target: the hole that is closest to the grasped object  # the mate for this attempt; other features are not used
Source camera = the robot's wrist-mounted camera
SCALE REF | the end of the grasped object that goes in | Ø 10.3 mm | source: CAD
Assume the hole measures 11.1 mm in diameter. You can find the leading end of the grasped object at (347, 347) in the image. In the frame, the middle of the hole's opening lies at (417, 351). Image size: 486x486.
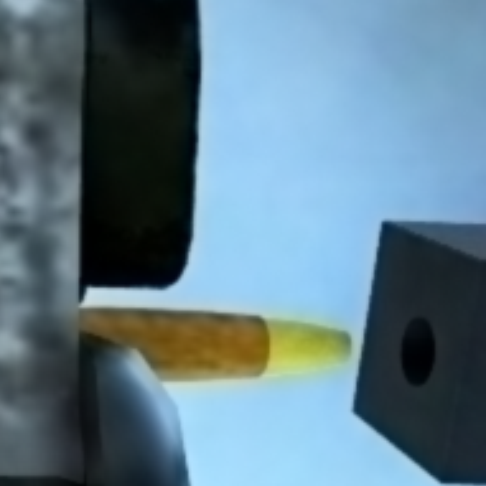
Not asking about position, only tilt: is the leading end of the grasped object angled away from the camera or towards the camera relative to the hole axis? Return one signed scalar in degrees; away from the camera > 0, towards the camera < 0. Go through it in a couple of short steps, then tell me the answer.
If it were straight, the grasped object would be seen about 66° from end-on
It's seen about 66° from end-on
Its tail end leans 66 - 66 = 0°
Answer: 0
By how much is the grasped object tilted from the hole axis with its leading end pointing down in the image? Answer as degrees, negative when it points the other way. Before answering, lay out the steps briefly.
Leading end at (347, 347)
30 mm back along its center line: (164, 346)
If it were straight, that would be at (163, 341)
The difference has a component of 4.9 px down in the image
At about 6.36 px/mm, that's 4.9 / 6.36 = 0.8 mm
Its tail end leans asin(0.8 / 30) = 2° that way, so its leading end points up in the image
Answer: -2
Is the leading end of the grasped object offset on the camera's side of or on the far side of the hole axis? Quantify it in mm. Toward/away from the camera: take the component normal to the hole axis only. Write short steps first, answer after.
Leading end at (347, 347), hole at (417, 351)
Gap along the axis ≈ 9.7 mm
Pushed straight in, it lands at (406, 348)
Its miss has a component of 11.0 px away from the camera
Scale that way ≈ 3.0 px/mm
Offset = 11.0 / 3.0 = 3.7 mm
Answer: 3.7 mm to the far side
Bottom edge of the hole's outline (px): (416, 387)
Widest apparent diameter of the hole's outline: 70 px
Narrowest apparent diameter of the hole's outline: 34 px
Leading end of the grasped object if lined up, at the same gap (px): (357, 349)
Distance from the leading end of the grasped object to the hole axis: 3.7 mm
